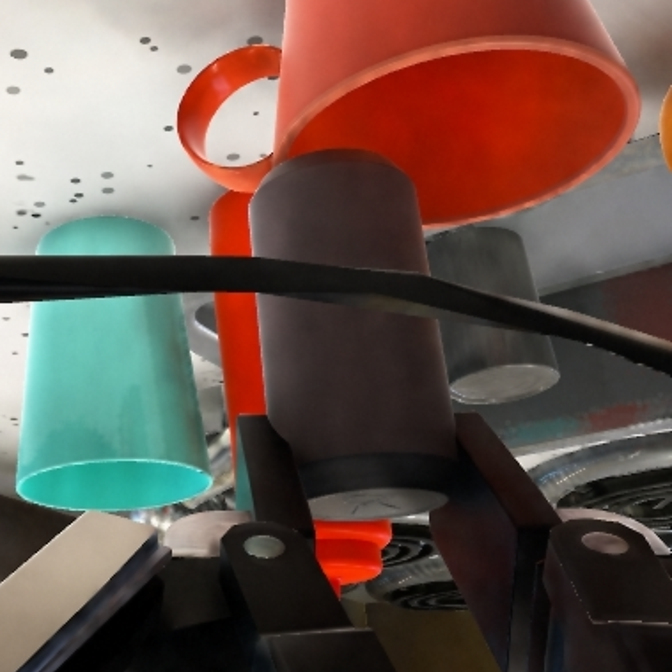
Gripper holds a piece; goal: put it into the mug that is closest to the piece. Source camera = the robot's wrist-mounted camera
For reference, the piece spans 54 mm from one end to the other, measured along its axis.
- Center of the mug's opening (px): (450, 149)
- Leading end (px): (328, 183)
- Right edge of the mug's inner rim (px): (625, 116)
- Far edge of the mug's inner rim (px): (455, 222)
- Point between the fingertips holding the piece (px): (354, 458)
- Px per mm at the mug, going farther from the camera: 3.1
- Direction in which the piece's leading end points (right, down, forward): [-0.02, -0.90, 0.43]
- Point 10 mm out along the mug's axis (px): (460, 201)
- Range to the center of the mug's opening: 18.6 cm
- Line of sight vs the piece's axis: 62°
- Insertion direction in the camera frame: [-0.03, -0.89, 0.45]
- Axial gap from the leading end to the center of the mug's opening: 3 mm
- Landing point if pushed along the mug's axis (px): (326, 168)
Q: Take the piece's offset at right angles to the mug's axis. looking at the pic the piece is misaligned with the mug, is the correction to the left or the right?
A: to the right
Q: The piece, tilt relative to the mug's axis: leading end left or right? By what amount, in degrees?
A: 1° right
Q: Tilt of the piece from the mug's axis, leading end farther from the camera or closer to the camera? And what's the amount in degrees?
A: 1° closer
